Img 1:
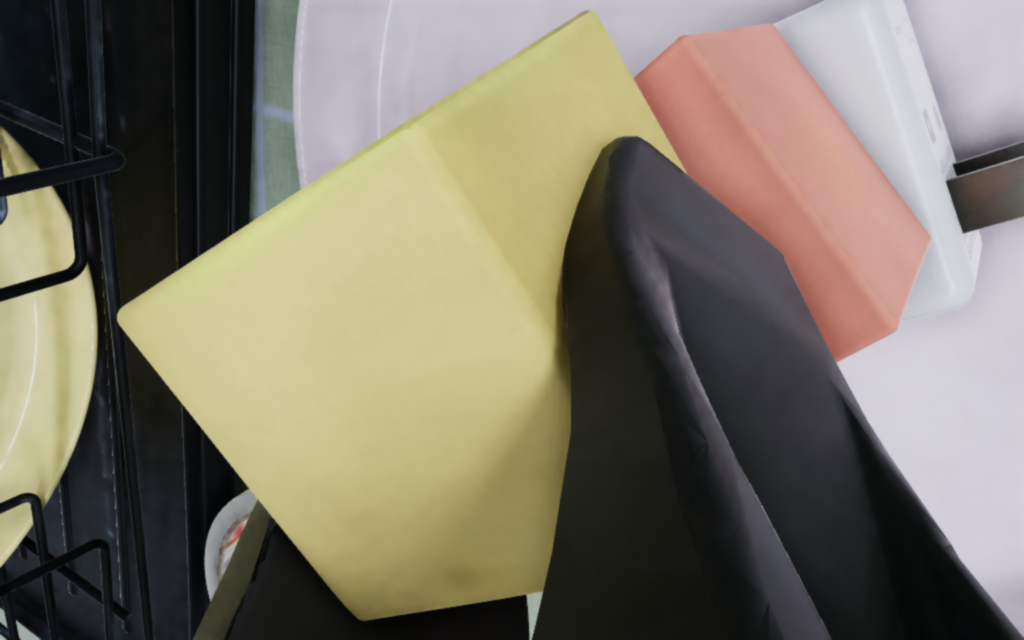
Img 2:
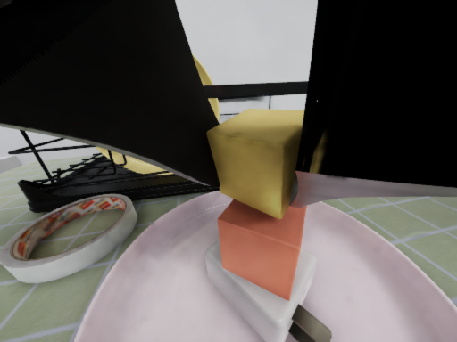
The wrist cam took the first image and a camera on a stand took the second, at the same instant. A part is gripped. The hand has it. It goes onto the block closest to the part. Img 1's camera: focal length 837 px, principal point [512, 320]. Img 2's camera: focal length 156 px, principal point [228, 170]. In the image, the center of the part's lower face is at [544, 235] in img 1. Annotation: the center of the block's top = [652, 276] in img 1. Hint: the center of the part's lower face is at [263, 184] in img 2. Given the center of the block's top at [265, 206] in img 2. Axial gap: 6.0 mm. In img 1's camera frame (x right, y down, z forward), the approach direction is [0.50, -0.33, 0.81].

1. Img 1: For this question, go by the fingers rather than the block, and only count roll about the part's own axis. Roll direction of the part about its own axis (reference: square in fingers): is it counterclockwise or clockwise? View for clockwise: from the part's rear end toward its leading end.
Clockwise

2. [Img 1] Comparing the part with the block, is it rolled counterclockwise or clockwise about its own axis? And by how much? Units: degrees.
11.4° clockwise

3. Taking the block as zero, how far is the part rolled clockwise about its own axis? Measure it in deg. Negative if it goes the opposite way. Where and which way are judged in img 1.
11.4

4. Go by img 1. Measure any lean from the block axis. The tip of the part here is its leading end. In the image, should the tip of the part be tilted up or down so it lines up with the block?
down

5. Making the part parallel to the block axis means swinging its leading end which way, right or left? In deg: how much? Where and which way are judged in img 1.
7.0° right

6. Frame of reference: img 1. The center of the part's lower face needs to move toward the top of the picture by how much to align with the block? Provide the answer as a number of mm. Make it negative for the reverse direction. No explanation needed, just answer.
-4.6

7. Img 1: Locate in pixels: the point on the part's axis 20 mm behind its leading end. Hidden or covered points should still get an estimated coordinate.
[462, 330]

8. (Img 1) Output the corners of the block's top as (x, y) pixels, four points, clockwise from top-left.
[456, 233], [683, 30], [903, 330], [628, 473]

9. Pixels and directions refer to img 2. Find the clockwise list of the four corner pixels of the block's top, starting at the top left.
[246, 183], [308, 196], [301, 248], [216, 218]

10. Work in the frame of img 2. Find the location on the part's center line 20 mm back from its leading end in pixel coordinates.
[262, 152]

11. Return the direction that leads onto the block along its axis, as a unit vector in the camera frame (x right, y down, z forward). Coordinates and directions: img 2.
[0.05, 0.90, 0.43]

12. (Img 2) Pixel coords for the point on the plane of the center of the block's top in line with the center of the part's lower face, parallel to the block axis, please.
[263, 194]

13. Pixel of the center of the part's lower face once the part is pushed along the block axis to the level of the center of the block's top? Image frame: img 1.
[569, 222]

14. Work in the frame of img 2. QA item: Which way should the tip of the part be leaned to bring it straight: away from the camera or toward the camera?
The tip should be leaned 10.7° toward the camera.

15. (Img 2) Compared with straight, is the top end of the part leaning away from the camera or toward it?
Toward
